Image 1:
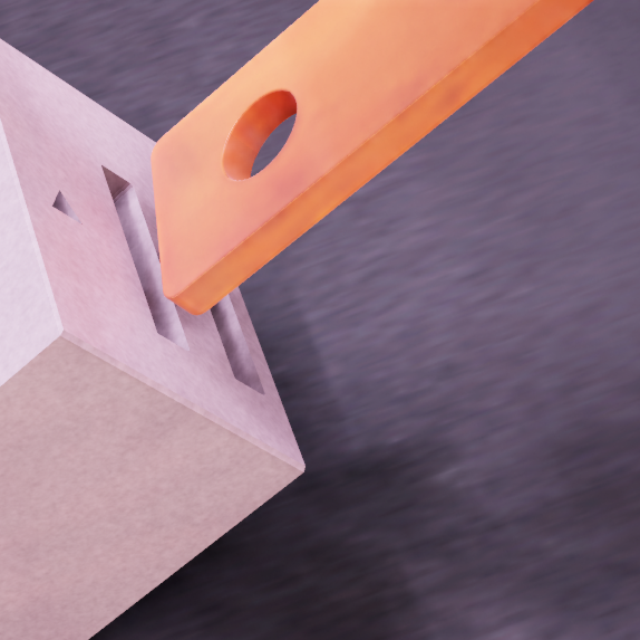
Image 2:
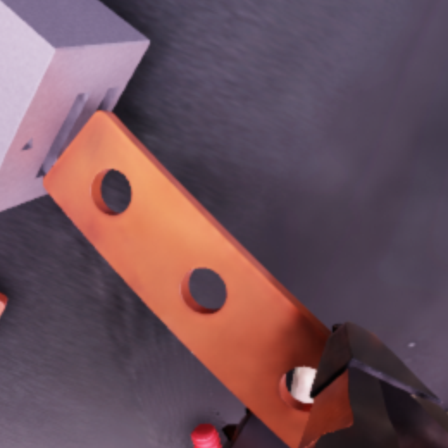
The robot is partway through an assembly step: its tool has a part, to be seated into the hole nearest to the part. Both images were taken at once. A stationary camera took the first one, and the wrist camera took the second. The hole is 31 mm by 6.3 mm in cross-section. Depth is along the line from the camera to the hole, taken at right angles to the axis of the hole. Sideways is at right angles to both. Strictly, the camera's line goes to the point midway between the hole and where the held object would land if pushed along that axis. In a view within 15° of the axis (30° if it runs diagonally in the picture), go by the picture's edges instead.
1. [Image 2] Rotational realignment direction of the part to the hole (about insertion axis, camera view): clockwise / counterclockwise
counterclockwise

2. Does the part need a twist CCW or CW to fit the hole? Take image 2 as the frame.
It needs a 9° twist CCW.

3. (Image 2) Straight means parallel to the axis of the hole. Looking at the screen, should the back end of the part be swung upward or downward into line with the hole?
upward

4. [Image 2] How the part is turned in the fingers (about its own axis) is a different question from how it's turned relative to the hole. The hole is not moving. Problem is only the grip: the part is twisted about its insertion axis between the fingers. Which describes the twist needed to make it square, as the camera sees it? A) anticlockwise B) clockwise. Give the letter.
A

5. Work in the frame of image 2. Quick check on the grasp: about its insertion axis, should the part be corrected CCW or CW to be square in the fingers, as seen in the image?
CCW
